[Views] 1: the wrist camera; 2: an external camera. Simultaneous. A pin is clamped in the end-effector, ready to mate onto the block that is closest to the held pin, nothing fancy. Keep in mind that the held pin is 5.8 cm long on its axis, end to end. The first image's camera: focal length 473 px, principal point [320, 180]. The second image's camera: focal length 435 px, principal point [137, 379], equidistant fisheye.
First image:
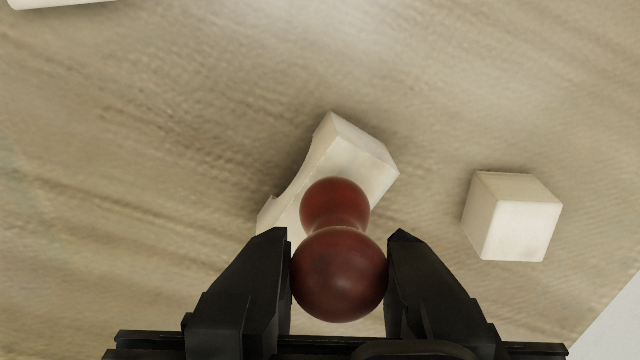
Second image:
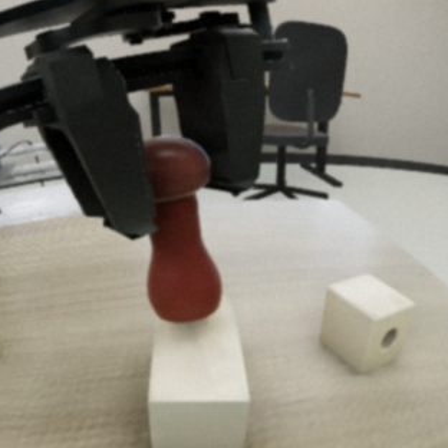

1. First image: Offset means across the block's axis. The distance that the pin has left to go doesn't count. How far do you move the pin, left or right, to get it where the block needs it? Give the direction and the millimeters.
4.2 mm left
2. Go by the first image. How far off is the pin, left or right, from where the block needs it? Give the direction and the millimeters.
4.2 mm right
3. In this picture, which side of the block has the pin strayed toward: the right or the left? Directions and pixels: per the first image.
It has strayed toward the right.
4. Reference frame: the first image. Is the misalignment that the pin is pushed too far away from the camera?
No
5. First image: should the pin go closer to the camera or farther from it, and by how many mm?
farther from the camera, 8.7 mm
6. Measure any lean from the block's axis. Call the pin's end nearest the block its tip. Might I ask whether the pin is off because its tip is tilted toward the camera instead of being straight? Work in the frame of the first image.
No
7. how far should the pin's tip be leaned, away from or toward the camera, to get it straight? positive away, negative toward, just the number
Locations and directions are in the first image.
-6°
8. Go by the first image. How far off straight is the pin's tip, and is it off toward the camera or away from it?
6°, away from the camera
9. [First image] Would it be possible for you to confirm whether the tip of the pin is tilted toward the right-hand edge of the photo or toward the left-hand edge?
It is tilted toward the right-hand edge.
